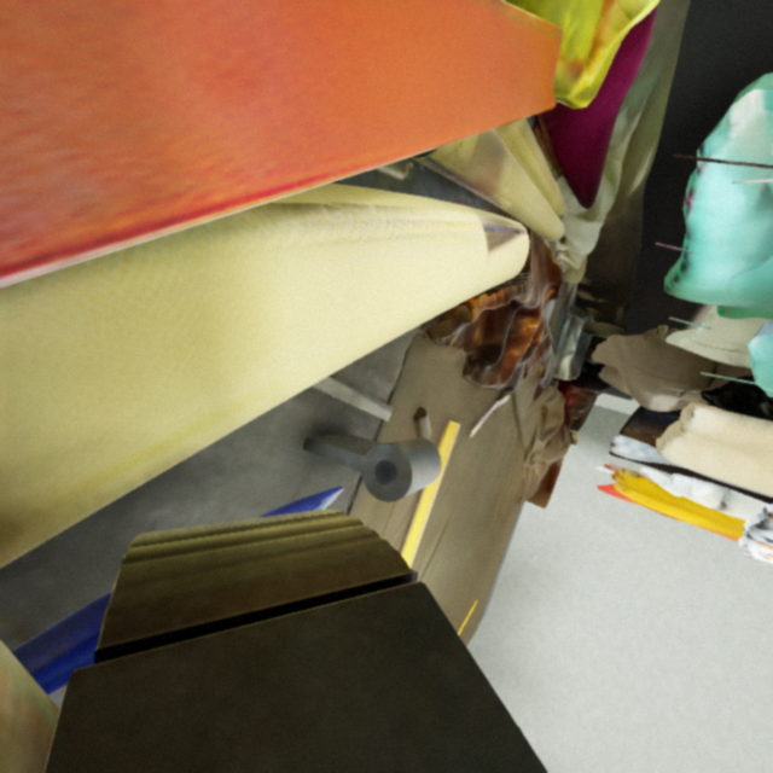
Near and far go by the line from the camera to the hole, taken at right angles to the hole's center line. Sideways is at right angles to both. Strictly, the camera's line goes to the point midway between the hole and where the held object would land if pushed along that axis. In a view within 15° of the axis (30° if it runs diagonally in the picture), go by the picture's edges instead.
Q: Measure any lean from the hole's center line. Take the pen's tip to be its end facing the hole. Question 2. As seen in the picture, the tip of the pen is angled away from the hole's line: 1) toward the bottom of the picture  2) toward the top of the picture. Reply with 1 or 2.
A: 2

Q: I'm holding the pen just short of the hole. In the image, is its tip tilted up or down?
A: Up

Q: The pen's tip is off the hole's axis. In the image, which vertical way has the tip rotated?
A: Up

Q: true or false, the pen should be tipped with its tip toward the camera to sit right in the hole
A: false

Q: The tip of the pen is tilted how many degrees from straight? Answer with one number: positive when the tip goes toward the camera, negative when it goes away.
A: +8°
